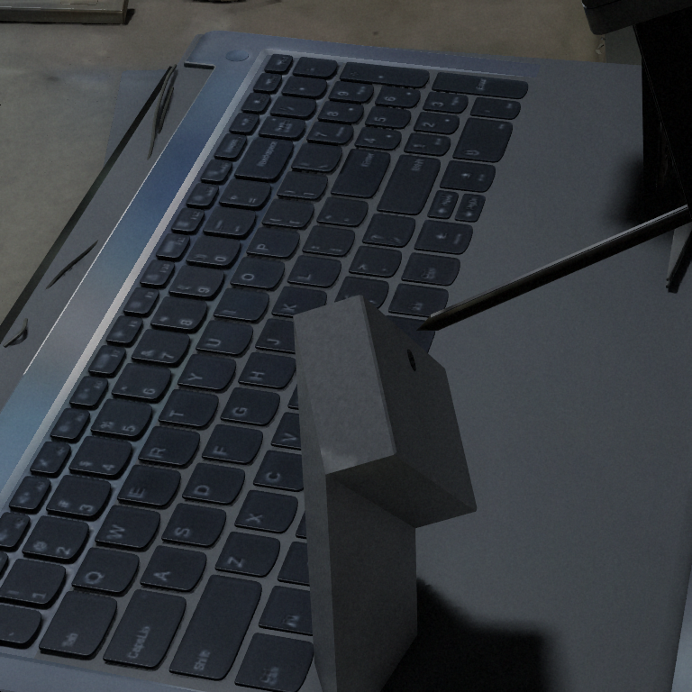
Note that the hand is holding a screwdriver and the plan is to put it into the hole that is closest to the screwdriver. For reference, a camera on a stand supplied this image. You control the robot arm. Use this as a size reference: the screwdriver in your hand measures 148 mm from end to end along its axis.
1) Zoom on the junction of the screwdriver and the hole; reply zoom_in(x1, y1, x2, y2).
zoom_in(340, 260, 520, 440)
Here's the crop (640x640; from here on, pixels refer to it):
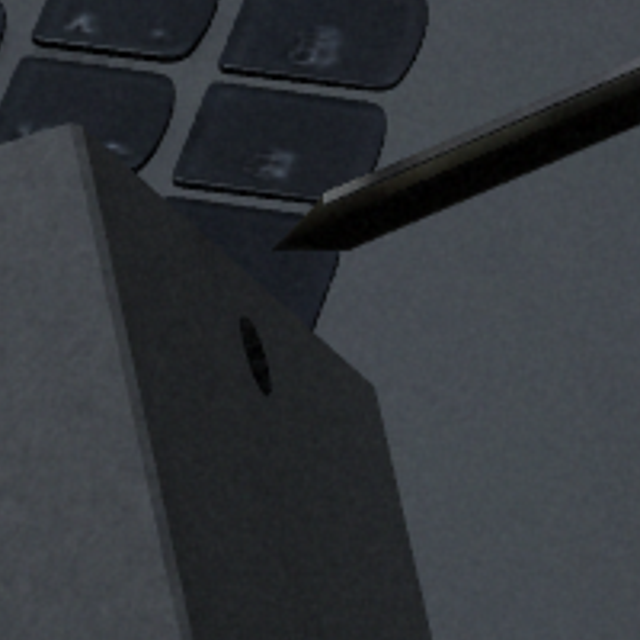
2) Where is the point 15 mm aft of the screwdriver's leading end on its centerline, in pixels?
(470, 165)
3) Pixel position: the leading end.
(270, 251)
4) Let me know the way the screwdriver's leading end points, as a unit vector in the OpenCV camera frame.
[-0.90, 0.38, 0.22]
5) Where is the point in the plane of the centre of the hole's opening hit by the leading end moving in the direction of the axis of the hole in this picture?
(214, 268)
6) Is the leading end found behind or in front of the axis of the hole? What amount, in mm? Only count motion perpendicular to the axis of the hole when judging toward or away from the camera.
4.6 mm in front
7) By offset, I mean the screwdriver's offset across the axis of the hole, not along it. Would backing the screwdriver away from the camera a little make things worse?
No
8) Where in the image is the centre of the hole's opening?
(254, 353)
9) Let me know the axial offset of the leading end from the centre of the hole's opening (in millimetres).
4.1
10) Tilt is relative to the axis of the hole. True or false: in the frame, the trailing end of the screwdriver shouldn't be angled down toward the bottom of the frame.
False
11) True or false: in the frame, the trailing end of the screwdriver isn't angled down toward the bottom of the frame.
True
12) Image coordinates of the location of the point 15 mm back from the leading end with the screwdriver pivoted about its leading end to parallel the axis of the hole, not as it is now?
(478, 188)
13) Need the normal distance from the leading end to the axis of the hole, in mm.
7.8
